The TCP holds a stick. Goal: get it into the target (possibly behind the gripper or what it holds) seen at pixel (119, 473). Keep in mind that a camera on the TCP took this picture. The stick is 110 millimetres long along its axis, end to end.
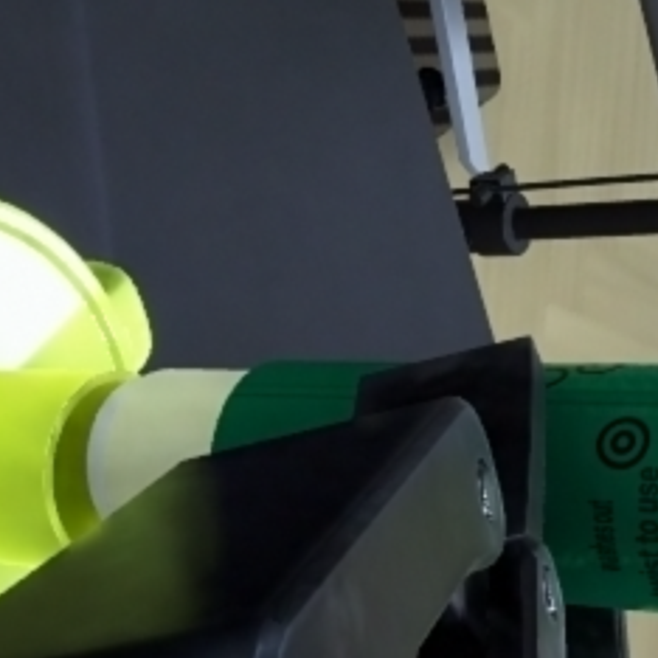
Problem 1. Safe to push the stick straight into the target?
No. Move the stick 2.2 mm down in the image and 1.6 mm towards the camera. Then push it straight in.

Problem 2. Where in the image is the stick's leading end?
(142, 459)

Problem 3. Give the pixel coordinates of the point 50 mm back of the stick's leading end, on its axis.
(429, 475)

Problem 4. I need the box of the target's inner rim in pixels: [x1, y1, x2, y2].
[52, 381, 180, 565]

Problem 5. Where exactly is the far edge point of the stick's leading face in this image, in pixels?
(196, 463)

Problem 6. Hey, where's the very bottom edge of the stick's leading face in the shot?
(137, 543)

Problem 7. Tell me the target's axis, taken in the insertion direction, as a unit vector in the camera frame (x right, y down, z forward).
[-0.85, -0.04, 0.53]

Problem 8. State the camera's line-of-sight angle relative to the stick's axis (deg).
48.1°

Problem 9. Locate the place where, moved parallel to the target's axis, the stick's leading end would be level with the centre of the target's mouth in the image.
(128, 459)

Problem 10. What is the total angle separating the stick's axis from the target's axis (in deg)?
0.3°
